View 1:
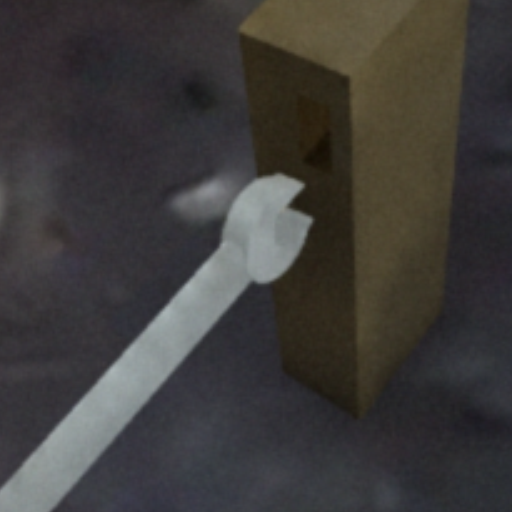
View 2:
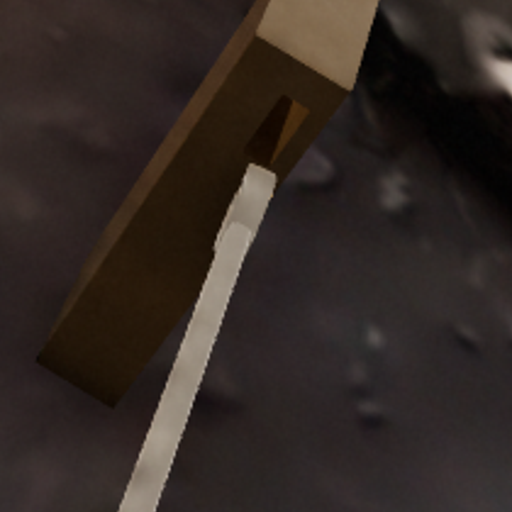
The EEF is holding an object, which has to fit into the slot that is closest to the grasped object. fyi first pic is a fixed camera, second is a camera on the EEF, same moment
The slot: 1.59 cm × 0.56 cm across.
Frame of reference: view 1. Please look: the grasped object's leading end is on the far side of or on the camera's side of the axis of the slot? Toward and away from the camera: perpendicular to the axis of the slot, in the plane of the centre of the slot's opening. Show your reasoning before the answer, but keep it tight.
View 1: leading end at (296,195), slot at (314,135)
View 2: leading end at (255,183), slot at (275,131)
Let g be the gap along the axis, d the offset away from view 1's camera, and s the offset to the right in view 1
s ≈ 3.9 mm
In view 1 it looks 8.7 mm out along the axis: 0.85 g + 0.53 d - 0.01 s = 8.7
In view 2 it looks -0.1 mm across the axis (right is positive): -0.63 d + 0.78 s = -0.1
Solving: g = 7.2 mm, d = 5.0 mm
Answer: far side
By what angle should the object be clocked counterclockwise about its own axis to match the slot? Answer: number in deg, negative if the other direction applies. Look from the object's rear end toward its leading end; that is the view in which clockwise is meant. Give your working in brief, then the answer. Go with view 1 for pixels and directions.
Across its leading end, its midline runs from (282,190) to (310,201)
Matched to the slot, that would run from (282,188) to (310,203)
So it's rolled about 8° counterclockwise
Answer: -8
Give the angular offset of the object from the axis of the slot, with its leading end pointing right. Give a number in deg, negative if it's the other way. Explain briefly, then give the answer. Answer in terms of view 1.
Leading end at (296,195)
50 mm back along its center line: (78,441)
If it were straight, that would be at (78,443)
The difference has a component of 1.7 px left
At about 7.7 px/mm, that's 1.7 / 7.7 = 0.2 mm
Its rear end leans asin(0.2 / 50) = 0° that way
Answer: 0
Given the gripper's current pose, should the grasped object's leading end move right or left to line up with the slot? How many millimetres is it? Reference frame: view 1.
3.9 mm left
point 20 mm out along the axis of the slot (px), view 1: (234,224)
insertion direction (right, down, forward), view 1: [0.68, -0.64, 0.37]
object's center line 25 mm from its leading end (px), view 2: (218,287)
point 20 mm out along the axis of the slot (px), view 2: (247,208)
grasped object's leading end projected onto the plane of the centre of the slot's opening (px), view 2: (265,157)
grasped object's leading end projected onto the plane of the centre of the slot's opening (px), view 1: (323,165)
